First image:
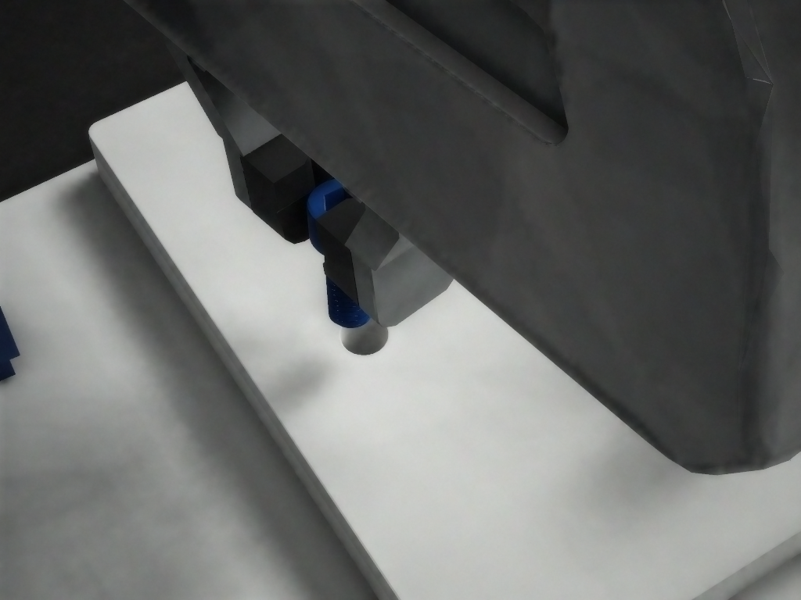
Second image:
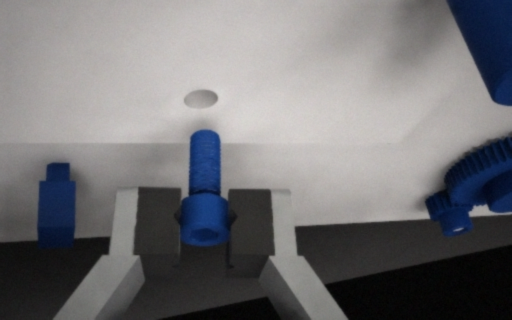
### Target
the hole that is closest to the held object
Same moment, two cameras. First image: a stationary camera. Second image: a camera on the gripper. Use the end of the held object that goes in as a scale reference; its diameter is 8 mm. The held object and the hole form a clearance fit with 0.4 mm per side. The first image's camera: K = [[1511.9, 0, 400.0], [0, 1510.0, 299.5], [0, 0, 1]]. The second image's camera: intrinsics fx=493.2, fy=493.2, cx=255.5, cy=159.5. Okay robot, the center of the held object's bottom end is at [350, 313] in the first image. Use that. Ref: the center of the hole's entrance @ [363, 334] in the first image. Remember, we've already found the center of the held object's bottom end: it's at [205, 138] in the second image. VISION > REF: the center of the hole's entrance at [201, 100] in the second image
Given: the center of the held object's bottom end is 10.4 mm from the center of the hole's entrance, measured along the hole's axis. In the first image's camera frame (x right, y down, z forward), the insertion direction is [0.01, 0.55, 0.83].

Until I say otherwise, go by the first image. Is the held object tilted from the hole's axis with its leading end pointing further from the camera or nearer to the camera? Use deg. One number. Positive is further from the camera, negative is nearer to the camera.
-9

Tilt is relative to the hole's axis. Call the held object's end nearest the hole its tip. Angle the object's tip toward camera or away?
away

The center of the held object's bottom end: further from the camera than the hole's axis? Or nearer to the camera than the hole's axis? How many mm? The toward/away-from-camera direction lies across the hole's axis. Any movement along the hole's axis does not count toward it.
Nearer, 2 mm

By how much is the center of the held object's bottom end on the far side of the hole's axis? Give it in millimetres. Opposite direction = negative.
-2
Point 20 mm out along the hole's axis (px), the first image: [361, 274]
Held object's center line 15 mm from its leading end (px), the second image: [204, 187]
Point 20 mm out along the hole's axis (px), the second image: [209, 165]
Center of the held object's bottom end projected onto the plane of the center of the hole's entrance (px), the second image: [201, 106]
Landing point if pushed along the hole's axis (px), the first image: [352, 343]

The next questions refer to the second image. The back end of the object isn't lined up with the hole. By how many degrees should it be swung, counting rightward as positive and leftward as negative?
+7°
